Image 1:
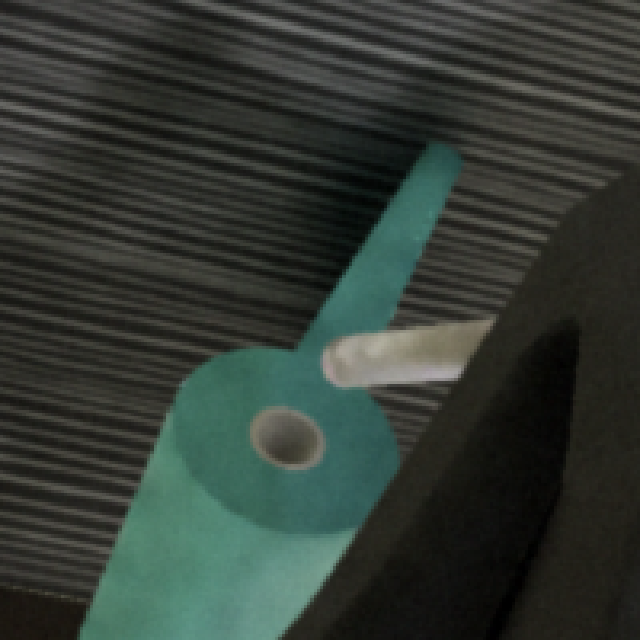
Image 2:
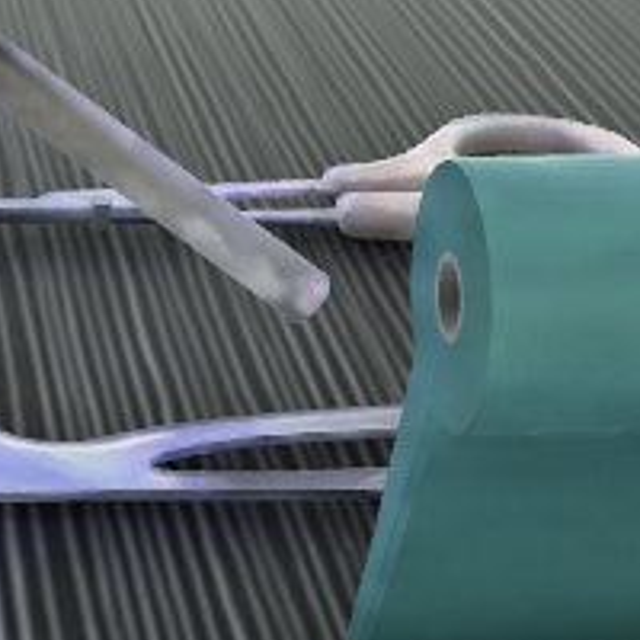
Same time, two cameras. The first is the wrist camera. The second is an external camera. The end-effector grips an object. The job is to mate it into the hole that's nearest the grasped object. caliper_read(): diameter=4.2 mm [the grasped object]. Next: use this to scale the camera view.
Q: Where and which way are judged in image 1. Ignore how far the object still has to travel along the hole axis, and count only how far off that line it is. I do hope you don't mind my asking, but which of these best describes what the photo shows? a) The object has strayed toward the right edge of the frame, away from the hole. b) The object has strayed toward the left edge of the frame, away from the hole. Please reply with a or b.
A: a
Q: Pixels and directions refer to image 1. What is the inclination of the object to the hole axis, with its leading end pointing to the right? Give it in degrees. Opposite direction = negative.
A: -21
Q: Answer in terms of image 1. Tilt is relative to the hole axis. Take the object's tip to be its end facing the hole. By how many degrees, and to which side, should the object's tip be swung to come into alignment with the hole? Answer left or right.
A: 21 degrees, right
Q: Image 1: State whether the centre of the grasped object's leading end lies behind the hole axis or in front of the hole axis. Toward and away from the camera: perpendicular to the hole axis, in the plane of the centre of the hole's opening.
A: Behind
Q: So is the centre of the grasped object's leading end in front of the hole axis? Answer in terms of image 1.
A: No
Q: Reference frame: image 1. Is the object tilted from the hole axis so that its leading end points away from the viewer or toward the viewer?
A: Away
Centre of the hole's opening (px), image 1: (287, 438)
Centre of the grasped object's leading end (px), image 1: (342, 362)
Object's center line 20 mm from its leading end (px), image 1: (457, 350)
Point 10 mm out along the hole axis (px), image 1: (322, 362)
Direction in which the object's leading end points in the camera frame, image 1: [-0.44, 0.13, 0.89]
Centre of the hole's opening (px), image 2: (448, 296)
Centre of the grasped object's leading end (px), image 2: (315, 302)
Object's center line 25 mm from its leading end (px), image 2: (37, 98)
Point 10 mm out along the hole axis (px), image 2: (314, 300)
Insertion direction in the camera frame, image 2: [0.98, -0.02, 0.18]
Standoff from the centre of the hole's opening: 9.4 mm
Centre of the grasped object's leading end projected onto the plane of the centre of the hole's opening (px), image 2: (440, 299)
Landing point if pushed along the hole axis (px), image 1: (309, 432)
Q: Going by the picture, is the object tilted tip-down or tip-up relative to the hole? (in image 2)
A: tip-down
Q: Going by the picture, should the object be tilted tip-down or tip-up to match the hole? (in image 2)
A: tip-up
